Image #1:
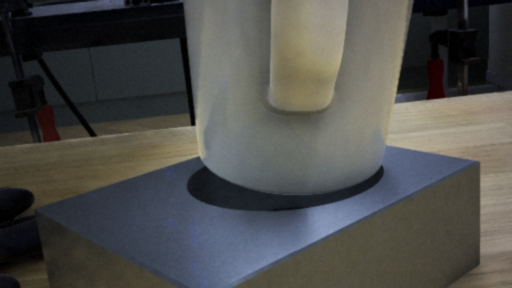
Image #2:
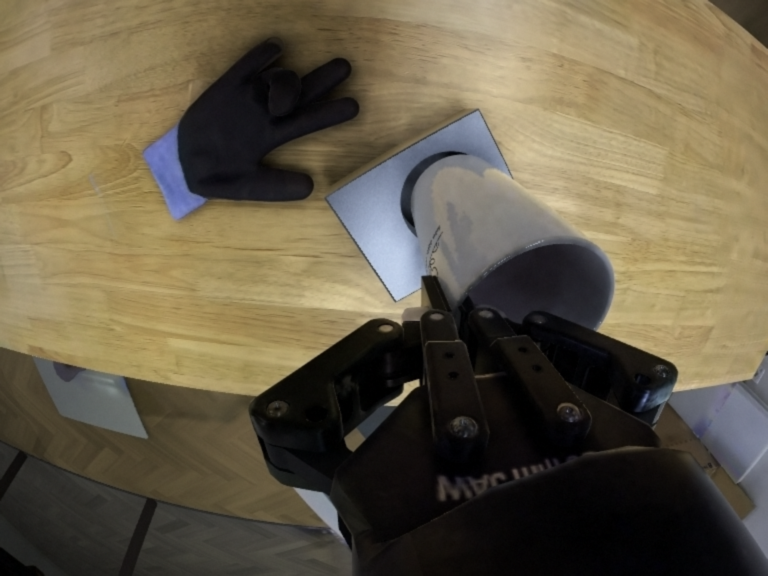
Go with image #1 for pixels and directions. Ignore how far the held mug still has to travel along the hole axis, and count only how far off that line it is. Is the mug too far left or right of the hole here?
right
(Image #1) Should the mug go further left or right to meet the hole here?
left
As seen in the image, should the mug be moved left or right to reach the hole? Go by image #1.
Left
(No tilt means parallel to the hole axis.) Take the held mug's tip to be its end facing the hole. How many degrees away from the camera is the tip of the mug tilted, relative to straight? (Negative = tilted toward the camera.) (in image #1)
10°
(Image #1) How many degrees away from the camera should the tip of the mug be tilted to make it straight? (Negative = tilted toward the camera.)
-10°
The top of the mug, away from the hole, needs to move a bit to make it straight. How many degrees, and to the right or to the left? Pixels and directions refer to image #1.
6° to the left
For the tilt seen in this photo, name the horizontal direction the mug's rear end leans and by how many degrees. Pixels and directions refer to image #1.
Right, 6°
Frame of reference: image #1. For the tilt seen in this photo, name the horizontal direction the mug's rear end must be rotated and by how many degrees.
Left, 6°
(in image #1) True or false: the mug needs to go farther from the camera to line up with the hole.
False
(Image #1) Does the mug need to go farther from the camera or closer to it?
Closer to the camera, by 4 mm.
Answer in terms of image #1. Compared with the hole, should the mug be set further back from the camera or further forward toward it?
Further forward
